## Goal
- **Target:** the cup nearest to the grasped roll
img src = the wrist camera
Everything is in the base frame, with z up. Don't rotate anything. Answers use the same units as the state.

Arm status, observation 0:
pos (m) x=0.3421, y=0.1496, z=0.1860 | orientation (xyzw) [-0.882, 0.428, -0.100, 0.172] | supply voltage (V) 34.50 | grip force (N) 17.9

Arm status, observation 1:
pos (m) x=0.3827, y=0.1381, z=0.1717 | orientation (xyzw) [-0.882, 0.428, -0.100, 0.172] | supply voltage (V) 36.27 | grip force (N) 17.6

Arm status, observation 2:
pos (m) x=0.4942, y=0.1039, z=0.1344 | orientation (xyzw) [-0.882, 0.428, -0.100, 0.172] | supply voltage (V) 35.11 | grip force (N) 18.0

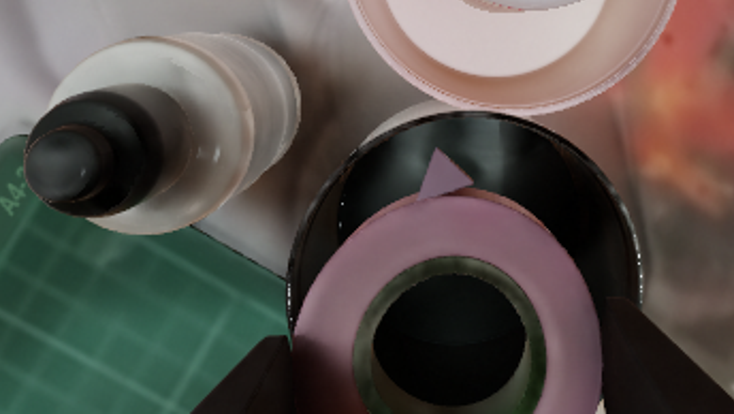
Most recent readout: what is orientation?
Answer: [-0.882, 0.428, -0.100, 0.172]

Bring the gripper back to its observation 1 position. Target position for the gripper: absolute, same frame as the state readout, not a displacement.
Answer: x=0.3827, y=0.1381, z=0.1717

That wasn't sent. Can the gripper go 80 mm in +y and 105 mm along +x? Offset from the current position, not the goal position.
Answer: x=0.1050, y=0.0800, z=0.0000
